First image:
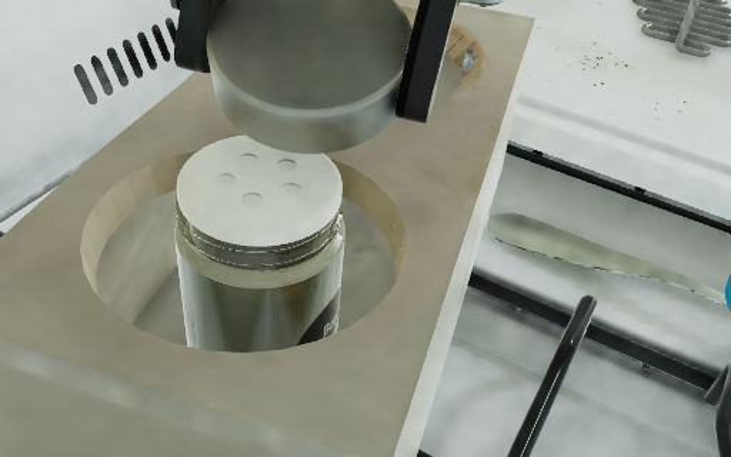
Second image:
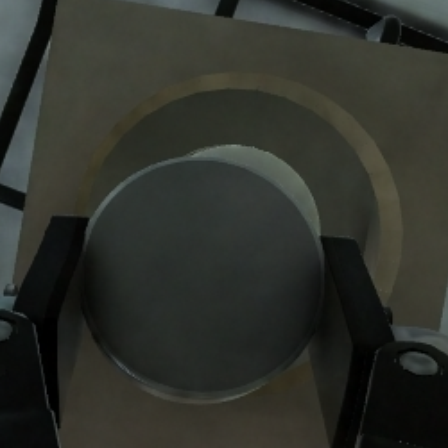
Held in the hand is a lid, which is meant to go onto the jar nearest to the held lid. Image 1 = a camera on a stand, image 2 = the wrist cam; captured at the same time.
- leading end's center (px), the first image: (312, 78)
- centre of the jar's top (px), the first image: (260, 177)
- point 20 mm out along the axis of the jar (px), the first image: (259, 106)
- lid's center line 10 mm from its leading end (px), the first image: (311, 46)
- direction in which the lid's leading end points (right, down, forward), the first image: [-0.03, 0.54, 0.84]
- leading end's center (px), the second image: (197, 287)
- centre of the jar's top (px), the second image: (234, 232)
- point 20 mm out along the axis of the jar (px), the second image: (246, 232)
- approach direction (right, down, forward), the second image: [-0.05, -0.02, 1.00]
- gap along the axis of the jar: 22.6 mm
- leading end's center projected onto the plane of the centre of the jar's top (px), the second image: (190, 279)
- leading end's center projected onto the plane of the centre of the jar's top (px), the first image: (309, 159)
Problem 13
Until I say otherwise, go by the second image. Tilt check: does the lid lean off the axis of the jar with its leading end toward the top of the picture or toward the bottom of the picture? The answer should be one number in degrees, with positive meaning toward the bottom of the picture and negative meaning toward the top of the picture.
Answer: +17
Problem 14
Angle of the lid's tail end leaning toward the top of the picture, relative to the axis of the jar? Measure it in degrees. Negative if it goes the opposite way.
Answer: +17
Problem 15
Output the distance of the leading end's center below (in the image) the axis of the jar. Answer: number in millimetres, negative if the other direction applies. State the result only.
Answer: +10.5
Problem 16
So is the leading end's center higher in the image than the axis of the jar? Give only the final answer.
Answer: no
